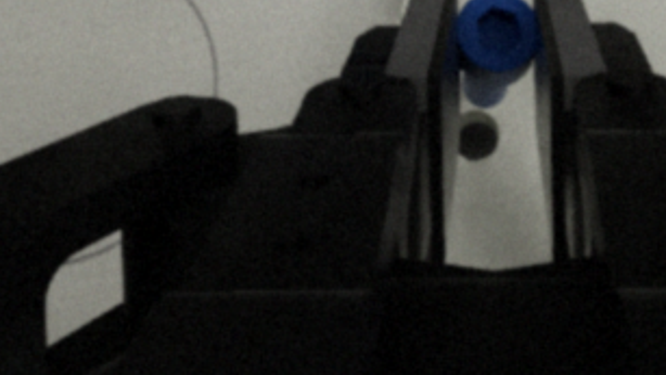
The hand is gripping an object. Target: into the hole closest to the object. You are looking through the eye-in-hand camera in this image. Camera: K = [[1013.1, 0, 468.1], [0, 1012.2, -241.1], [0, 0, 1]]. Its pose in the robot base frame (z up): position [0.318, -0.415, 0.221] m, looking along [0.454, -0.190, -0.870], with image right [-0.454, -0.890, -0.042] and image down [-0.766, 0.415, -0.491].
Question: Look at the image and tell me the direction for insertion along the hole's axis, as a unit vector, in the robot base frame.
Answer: [0.00, 0.00, -1.00]

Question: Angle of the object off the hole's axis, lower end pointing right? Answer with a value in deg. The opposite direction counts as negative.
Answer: -6

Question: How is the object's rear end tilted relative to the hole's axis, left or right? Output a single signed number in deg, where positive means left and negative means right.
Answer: -6

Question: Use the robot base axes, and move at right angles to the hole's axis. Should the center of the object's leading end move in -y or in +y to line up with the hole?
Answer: +y

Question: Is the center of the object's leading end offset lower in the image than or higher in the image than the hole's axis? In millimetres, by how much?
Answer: Higher, 4 mm

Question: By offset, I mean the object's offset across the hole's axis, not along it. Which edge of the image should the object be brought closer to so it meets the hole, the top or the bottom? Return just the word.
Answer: bottom

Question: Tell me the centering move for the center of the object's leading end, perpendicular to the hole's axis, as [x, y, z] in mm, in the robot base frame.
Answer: [-2.0, 4.0, 0.0]

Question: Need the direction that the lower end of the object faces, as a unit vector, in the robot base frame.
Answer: [-0.04, 0.13, -0.99]

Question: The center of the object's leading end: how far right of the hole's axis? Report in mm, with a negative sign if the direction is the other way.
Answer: +3

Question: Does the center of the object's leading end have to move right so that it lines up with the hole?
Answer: No

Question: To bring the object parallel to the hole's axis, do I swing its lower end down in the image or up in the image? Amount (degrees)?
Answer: Up, 5°

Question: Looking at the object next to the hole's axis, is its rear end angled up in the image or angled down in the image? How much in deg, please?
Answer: Up, 5°

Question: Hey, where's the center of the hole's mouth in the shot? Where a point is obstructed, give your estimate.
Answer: [474, 134]

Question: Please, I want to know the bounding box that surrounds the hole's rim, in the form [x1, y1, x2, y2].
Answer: [451, 110, 498, 159]

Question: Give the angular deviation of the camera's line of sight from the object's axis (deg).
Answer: 17°

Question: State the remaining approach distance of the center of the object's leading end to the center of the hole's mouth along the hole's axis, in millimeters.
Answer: Unclear from nearly end-on: about 23 to 44 mm. A look from the side would help.

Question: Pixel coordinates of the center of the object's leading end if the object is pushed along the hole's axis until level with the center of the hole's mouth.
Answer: [488, 114]
